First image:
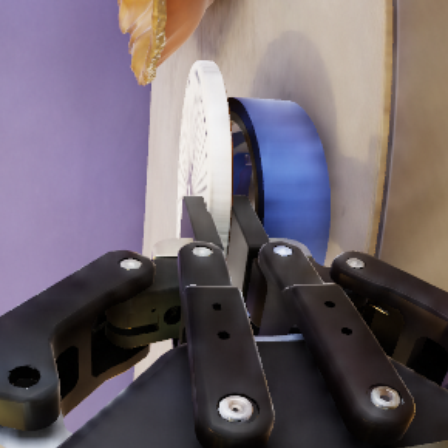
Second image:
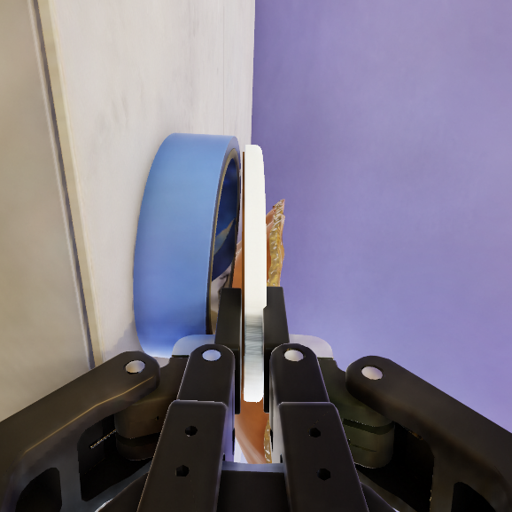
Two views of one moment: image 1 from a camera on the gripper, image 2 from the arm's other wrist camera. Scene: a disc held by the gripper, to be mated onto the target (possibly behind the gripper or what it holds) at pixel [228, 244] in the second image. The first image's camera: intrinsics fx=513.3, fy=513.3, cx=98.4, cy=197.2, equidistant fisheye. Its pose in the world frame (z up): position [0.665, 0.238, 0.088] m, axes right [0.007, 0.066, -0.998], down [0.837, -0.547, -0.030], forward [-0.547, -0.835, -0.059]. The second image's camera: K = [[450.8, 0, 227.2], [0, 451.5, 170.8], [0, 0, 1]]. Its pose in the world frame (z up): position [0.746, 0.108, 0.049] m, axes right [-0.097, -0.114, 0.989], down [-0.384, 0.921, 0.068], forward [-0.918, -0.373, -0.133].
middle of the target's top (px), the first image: (220, 212)
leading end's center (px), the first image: (208, 192)
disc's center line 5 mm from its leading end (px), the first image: (196, 191)
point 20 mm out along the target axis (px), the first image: (173, 210)
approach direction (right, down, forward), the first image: [1.00, 0.03, 0.06]
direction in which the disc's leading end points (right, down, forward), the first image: [1.00, 0.03, -0.06]
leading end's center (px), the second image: (242, 265)
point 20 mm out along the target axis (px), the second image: (274, 248)
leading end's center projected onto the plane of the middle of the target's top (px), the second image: (227, 264)
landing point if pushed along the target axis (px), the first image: (224, 192)
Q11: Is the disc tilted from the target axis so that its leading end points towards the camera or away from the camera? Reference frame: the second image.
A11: towards
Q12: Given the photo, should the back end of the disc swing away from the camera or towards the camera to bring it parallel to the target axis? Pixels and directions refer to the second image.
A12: towards
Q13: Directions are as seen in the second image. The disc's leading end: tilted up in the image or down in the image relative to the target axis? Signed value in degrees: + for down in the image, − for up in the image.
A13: 5
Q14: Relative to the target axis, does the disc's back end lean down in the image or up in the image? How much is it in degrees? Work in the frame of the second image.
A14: up, 5 degrees
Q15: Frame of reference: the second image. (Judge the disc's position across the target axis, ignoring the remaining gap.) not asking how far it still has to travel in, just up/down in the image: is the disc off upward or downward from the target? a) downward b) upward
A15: a
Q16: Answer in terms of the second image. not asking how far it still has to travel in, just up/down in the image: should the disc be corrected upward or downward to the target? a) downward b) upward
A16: b
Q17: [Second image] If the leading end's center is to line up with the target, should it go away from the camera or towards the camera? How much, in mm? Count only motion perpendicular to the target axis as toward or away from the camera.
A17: towards, 3 mm
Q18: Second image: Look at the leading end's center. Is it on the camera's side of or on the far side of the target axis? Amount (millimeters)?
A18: far side, 3 mm
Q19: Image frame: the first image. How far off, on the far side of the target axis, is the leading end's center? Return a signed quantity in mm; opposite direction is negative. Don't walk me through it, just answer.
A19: -4
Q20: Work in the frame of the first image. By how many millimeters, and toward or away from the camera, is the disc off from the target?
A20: 4 mm toward the camera.
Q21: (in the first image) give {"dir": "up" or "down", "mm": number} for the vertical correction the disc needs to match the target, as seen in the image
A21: {"dir": "down", "mm": 8}
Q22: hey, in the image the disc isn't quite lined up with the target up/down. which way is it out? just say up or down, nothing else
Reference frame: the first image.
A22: up
